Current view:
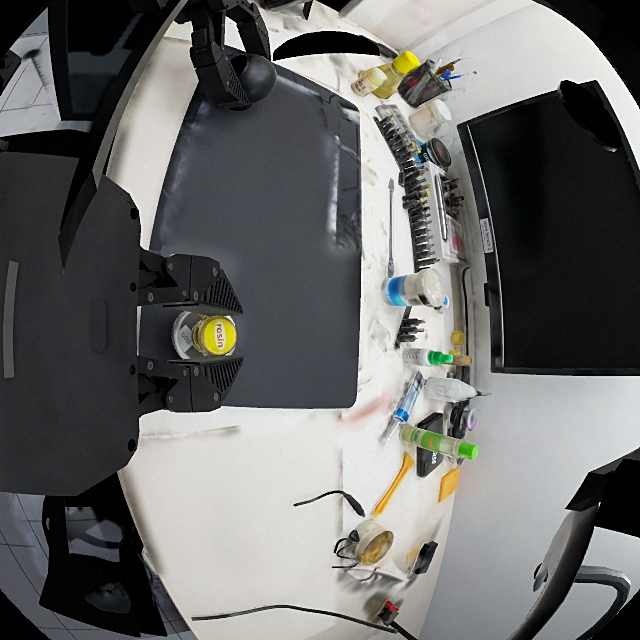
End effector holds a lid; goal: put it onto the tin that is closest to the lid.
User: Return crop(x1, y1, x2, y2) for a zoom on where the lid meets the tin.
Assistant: crop(160, 290, 260, 390)
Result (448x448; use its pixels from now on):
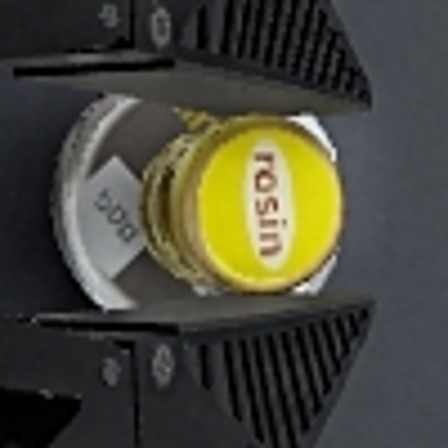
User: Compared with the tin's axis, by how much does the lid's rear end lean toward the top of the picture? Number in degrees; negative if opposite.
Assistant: 1.2
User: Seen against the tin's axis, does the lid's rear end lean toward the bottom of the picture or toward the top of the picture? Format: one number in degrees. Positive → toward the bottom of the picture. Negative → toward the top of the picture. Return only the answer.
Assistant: -1.2
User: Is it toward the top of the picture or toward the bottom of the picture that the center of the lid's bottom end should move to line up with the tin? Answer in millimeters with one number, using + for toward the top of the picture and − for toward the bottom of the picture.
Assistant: -0.7
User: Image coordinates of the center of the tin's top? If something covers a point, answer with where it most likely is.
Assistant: (224, 208)
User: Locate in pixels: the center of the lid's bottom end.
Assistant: (251, 205)
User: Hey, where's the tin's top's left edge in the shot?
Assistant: (154, 207)
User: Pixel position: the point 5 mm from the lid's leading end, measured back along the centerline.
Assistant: (262, 204)
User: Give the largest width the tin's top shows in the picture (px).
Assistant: 145
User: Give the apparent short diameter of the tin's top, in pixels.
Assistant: 136
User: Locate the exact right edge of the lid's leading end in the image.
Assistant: (331, 206)
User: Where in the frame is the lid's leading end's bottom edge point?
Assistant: (252, 293)
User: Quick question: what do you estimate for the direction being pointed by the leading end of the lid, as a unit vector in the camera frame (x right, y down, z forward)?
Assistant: [-0.65, 0.06, 0.75]
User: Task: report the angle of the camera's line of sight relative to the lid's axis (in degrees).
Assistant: 20.3
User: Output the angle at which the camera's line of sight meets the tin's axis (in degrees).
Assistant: 13.0
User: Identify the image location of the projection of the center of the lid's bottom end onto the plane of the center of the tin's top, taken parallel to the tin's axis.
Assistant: (223, 204)
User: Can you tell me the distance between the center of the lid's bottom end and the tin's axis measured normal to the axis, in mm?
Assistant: 0.7
